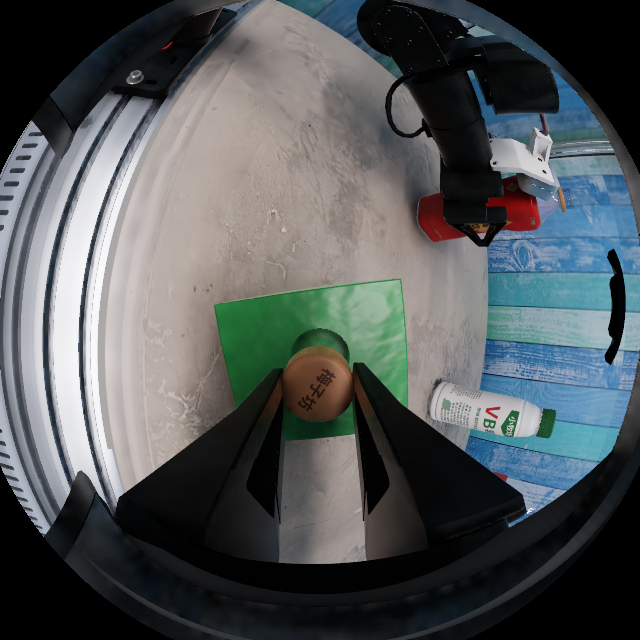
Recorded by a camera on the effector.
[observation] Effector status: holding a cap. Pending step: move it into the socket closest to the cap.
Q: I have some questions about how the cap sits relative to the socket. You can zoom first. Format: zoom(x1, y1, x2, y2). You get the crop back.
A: zoom(270, 310, 400, 440)
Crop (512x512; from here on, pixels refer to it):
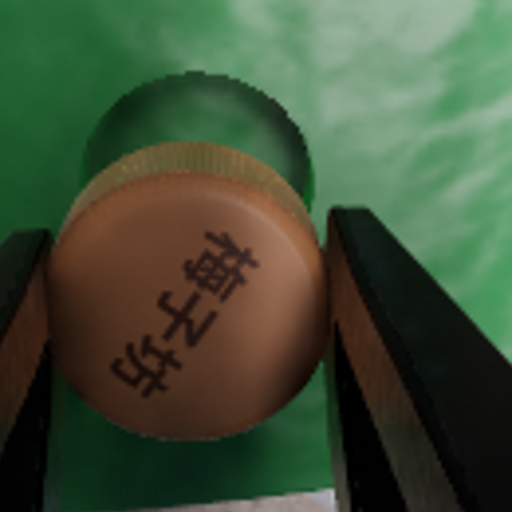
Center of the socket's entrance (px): (196, 188)
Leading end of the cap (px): (188, 269)
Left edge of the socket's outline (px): (78, 181)
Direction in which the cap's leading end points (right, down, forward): [0.01, -0.09, 1.00]
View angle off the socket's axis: 18 degrees
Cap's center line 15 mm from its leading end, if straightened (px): (185, 327)
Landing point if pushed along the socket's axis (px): (192, 203)
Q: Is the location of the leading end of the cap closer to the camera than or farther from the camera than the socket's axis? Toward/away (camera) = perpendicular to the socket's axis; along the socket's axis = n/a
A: Farther
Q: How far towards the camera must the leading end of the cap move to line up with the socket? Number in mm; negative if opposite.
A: 2
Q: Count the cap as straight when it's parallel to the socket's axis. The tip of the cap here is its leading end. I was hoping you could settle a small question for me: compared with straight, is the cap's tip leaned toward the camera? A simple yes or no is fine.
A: No
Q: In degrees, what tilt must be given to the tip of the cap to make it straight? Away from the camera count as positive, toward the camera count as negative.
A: -4°
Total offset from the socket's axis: 2 mm
